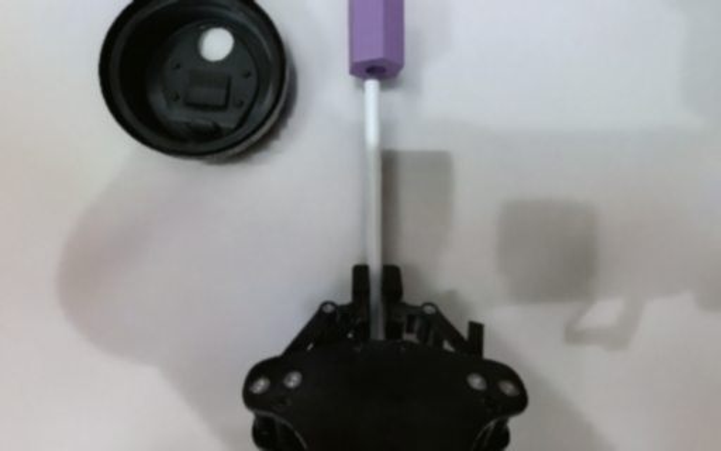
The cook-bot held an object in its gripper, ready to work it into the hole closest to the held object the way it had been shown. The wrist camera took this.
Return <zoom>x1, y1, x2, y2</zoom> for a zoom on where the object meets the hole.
<zoom>300, 20, 450, 170</zoom>
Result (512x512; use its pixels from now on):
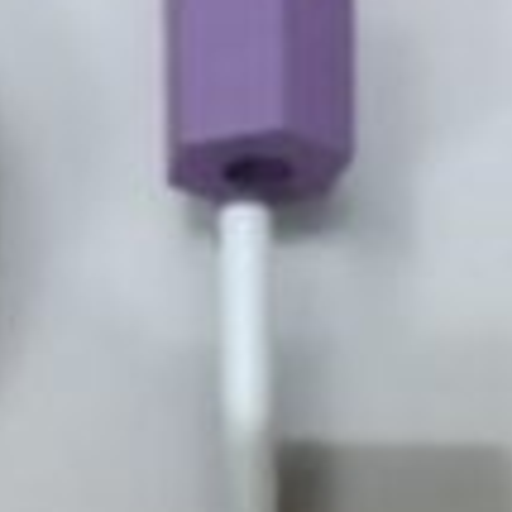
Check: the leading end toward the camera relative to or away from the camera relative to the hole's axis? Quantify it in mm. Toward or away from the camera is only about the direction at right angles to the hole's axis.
away, 3 mm
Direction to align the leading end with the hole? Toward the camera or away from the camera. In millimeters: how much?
toward, 3 mm
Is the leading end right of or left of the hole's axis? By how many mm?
left, 2 mm
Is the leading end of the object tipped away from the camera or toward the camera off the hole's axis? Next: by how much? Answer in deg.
toward, 2°
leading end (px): [244, 212]
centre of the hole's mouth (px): [258, 172]
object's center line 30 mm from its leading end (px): [245, 423]
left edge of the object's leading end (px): [217, 213]
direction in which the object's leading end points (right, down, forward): [-0.01, -1.00, -0.04]
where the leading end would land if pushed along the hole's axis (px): [244, 182]
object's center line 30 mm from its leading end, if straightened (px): [246, 421]
